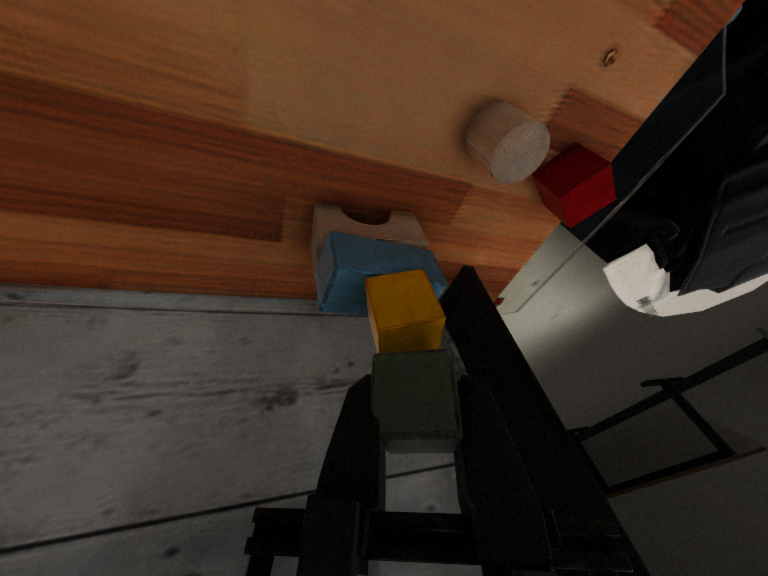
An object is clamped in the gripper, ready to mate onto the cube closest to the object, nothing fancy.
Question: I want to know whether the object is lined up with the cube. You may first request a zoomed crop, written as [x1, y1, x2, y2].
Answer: [310, 250, 530, 470]
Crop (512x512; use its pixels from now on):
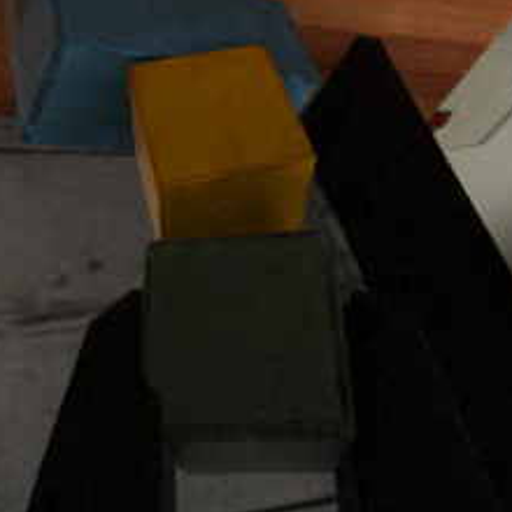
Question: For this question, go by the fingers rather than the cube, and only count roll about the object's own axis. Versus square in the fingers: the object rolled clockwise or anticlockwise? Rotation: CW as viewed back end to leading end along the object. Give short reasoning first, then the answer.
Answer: Across its leading end, its midline runs from [165, 274] to [335, 264]
Square in the fingers, that would run from [163, 270] to [334, 268]
So it's rolled about 8° anticlockwise
Answer: anticlockwise
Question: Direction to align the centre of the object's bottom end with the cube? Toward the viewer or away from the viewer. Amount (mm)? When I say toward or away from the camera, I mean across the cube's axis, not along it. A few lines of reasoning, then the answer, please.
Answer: Leading end at [248, 269], cube at [235, 218]
Gap along the axis ≈ 11.1 mm
Pushed straight on, it lands at [229, 214]
Its miss has a component of 4.9 px toward the viewer
Scale that way ≈ 2.82 px/mm
Offset = 4.9 / 2.82 = 1.7 mm
Answer: away, 1.7 mm
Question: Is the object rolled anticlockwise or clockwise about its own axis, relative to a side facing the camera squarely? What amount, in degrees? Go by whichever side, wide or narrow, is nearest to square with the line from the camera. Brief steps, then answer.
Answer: Across its leading end, its midline runs from [165, 274] to [335, 264]
Square to the camera, that would run from [163, 270] to [334, 268]
So it's rolled about 7° anticlockwise
Answer: anticlockwise, 7°
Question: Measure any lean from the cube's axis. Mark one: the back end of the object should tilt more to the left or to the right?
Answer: right
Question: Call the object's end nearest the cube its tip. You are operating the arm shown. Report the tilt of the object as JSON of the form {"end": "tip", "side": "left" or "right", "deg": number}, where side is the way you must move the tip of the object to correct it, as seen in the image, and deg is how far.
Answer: {"end": "tip", "side": "left", "deg": 15}
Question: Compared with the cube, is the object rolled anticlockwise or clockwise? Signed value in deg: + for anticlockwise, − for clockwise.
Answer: 12
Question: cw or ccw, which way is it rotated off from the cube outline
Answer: ccw
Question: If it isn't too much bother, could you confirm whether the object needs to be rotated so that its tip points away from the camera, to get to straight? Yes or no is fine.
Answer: Yes
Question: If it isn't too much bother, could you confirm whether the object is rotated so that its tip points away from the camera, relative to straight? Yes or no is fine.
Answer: No
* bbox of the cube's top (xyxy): [157, 156, 319, 271]
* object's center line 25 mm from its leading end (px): [254, 431]
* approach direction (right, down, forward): [-0.22, -0.72, 0.66]
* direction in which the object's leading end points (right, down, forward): [0.03, -0.80, 0.60]
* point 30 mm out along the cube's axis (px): [291, 382]
